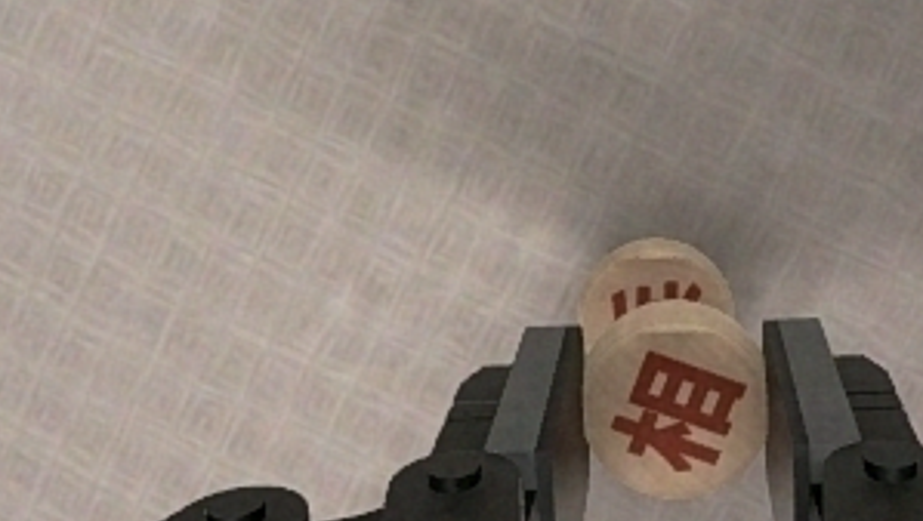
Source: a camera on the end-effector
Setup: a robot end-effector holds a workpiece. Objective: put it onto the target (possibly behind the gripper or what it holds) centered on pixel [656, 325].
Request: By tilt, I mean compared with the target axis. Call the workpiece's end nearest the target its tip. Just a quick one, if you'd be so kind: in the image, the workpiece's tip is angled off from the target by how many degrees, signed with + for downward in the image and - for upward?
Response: -6°

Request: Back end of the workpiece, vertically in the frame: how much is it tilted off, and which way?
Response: 6°, down

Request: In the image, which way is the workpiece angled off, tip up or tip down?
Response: Tip up

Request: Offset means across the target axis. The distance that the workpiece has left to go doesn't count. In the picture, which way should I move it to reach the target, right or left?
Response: left

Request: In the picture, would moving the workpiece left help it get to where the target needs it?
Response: Yes

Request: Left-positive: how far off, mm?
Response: -2.4 mm
